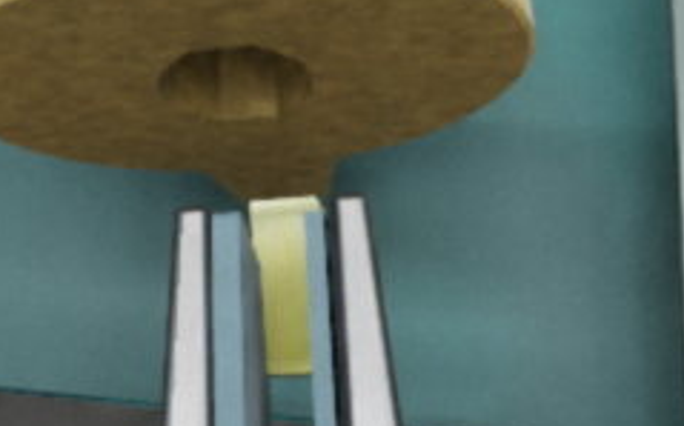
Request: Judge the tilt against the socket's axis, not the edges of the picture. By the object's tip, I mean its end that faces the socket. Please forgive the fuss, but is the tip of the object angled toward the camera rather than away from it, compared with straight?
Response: Yes
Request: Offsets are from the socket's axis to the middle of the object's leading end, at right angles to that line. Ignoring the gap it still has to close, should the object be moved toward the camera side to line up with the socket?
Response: Yes
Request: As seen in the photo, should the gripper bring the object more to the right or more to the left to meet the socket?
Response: It should bring it more to the left.
